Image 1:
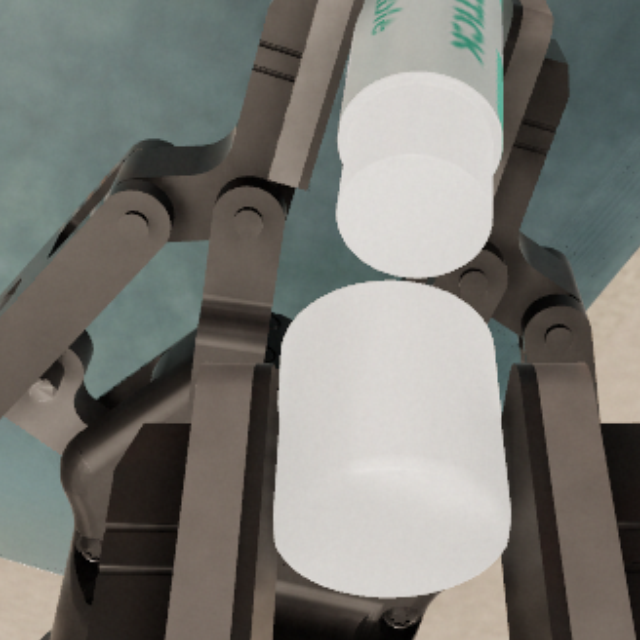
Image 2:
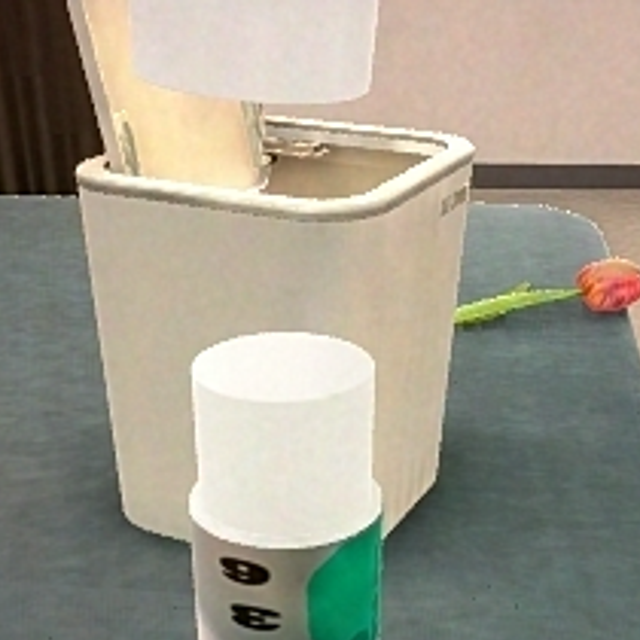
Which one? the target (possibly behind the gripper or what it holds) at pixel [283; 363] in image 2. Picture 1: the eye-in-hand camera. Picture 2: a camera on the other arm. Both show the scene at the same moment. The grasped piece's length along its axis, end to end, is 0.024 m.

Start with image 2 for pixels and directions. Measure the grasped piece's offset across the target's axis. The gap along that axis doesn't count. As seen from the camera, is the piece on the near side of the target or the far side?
far

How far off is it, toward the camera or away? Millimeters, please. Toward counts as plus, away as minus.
-3.1 mm

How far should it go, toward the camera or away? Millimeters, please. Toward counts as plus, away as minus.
+3.1 mm

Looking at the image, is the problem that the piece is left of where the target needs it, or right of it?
It's left of it.

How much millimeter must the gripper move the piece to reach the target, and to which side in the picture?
2.7 mm to the right

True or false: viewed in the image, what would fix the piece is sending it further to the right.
True

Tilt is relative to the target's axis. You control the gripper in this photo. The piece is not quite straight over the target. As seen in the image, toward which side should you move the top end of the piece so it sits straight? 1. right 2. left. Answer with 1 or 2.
2

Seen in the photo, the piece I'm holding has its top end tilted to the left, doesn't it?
No

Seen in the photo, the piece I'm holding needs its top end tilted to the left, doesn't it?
Yes
